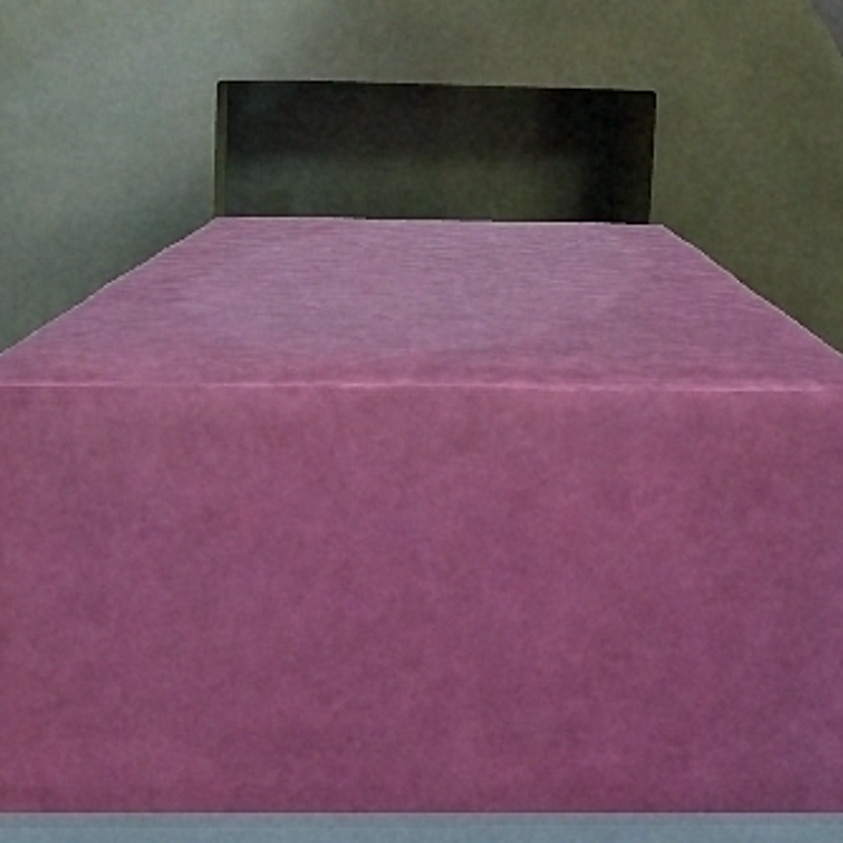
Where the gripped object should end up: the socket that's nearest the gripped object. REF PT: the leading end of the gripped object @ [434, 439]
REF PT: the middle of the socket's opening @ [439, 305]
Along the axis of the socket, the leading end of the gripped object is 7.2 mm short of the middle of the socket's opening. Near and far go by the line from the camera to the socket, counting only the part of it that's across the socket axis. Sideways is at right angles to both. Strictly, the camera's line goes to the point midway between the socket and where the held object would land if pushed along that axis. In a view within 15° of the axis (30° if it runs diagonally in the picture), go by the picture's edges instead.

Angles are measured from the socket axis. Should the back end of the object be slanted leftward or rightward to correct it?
It should be slanted rightward.
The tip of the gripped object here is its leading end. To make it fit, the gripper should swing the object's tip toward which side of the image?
Left
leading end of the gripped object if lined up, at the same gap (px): [447, 320]
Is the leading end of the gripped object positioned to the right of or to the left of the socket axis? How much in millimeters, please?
left, 7.5 mm
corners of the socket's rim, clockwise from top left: [213, 77], [656, 90], [637, 504], [205, 536]
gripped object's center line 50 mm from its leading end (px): [418, 738]
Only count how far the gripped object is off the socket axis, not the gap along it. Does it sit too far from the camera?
Yes.
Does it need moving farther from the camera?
No.
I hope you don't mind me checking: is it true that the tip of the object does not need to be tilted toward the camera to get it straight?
No
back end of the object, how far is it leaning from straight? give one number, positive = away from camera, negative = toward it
-4°
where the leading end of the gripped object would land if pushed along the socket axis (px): [426, 417]
